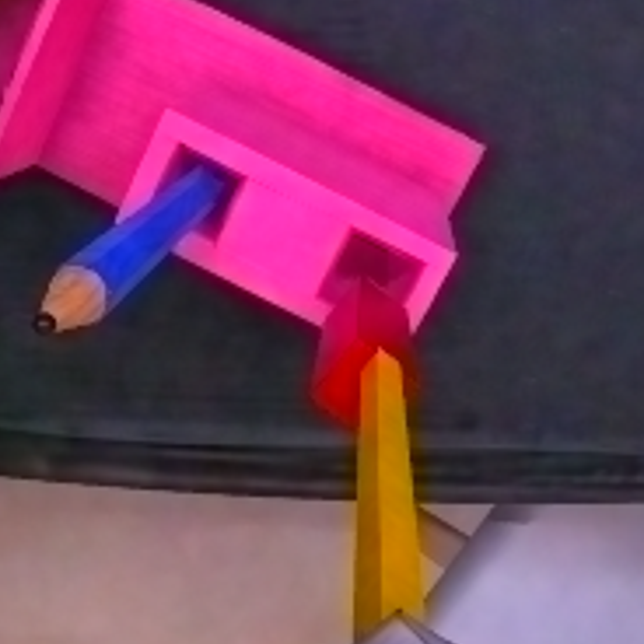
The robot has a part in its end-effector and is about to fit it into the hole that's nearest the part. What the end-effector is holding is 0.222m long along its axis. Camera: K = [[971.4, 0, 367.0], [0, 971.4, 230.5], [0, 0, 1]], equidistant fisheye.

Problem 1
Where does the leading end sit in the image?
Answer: (365, 315)
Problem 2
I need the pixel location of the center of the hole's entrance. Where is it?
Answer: (368, 281)
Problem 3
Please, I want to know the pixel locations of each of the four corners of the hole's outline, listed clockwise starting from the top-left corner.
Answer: (350, 225), (426, 264), (387, 336), (312, 299)
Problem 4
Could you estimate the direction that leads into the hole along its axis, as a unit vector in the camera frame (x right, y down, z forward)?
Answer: [0.03, -0.21, 0.98]
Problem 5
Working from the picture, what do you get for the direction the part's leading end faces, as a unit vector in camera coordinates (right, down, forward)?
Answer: [0.00, -0.15, 0.99]
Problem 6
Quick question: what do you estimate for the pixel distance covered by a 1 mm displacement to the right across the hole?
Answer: 3.9
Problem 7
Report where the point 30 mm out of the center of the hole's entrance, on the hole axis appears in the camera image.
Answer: (364, 315)
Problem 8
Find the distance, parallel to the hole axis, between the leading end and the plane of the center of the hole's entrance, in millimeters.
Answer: Unclear at this size: about 8 to 34 mm. A closer look would help.
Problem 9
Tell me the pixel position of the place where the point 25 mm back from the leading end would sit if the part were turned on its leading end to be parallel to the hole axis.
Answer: (361, 348)
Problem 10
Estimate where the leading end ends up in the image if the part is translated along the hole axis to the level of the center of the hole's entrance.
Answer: (367, 300)
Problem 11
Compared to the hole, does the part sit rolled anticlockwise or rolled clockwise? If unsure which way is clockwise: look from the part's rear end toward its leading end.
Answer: Clockwise
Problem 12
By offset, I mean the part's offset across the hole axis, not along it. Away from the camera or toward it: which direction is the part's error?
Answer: Away from the camera.
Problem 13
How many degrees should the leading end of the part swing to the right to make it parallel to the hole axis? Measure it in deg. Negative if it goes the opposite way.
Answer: 1
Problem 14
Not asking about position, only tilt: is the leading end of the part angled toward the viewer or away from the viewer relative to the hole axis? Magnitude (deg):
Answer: Away, 3°
